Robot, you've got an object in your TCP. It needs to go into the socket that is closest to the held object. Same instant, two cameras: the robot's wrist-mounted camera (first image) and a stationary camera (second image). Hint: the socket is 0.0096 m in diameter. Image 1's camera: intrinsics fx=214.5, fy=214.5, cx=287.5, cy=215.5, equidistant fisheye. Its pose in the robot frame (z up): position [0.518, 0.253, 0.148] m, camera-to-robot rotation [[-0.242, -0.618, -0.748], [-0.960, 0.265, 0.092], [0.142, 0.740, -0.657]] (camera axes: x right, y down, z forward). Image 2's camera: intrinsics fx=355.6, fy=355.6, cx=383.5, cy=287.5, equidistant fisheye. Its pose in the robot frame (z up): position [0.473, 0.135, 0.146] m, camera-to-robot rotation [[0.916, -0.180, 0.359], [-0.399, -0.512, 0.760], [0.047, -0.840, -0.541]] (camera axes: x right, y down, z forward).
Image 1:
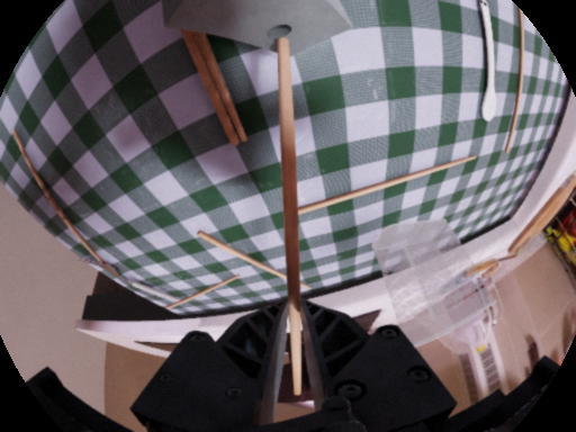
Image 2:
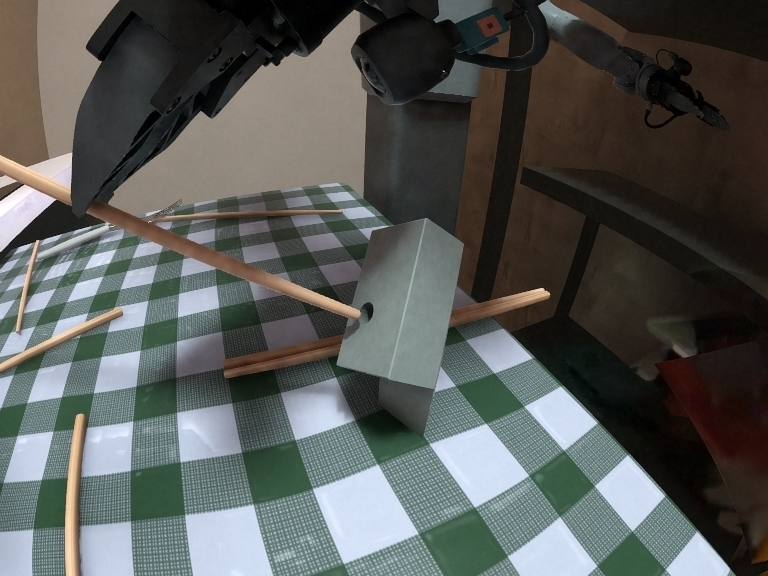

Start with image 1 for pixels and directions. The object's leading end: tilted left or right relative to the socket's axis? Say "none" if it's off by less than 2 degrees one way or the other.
Right
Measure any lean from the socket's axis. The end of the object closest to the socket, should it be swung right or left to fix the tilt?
It should be swung left.
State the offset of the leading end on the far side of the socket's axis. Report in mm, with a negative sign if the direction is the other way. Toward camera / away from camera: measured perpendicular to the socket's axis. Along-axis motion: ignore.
2.0
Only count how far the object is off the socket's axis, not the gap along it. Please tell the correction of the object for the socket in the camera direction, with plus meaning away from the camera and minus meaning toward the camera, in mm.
-2.0 mm
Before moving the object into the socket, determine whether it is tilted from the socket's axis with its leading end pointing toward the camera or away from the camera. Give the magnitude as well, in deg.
4 degrees toward
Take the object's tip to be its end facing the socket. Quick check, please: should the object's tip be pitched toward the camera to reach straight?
No
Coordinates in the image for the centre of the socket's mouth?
(279, 31)
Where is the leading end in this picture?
(282, 38)
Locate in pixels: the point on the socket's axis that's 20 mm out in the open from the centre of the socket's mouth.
(294, 73)
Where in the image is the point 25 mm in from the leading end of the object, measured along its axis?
(285, 96)
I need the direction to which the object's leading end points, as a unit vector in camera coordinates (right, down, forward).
[-0.04, -0.93, -0.35]
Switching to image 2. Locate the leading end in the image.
(359, 316)
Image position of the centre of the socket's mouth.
(365, 313)
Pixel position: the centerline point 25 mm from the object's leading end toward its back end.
(302, 294)
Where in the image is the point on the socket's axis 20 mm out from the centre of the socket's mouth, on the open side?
(326, 298)
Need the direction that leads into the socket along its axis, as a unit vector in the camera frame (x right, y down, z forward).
[0.73, 0.33, 0.60]
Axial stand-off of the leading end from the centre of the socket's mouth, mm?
2.5 mm
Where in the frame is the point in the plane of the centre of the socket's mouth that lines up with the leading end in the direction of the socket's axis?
(363, 317)
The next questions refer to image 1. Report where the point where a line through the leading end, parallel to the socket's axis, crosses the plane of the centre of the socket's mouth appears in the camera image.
(281, 33)
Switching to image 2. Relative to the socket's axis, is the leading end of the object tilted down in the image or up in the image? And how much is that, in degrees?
0 degrees
